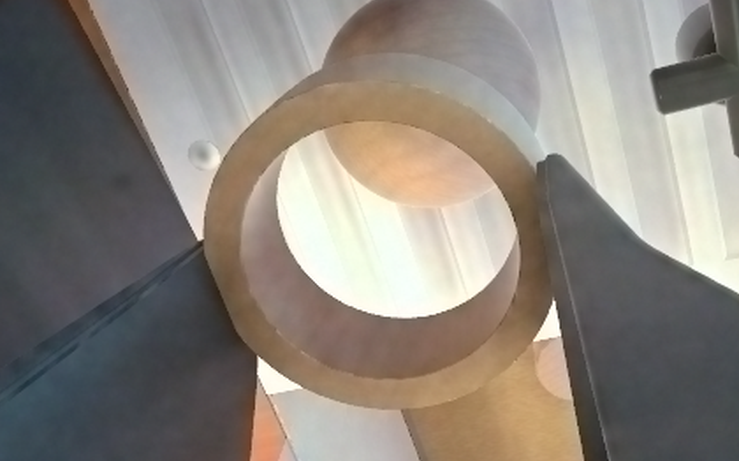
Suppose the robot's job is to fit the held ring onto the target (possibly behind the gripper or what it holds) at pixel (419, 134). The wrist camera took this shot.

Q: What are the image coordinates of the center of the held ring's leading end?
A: (396, 209)
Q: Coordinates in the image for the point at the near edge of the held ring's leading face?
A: (441, 60)
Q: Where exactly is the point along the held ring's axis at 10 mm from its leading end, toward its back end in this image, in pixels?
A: (385, 239)
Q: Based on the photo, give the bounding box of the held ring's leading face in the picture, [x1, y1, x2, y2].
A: [243, 52, 554, 345]
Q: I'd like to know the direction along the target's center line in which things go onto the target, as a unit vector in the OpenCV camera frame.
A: [0.08, -0.41, 0.91]
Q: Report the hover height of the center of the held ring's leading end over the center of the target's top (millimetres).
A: 29
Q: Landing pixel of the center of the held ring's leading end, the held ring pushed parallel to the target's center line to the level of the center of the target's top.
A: (418, 137)
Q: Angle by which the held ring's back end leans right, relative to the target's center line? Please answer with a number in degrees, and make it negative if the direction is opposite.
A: -2
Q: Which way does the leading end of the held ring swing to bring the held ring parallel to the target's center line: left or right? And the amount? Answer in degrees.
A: 2° left
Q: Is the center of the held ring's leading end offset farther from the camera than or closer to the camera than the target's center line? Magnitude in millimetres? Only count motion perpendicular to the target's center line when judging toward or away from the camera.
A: 1 mm farther
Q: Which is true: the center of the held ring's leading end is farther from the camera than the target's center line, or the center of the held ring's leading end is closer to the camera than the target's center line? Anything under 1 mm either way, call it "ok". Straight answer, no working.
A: ok
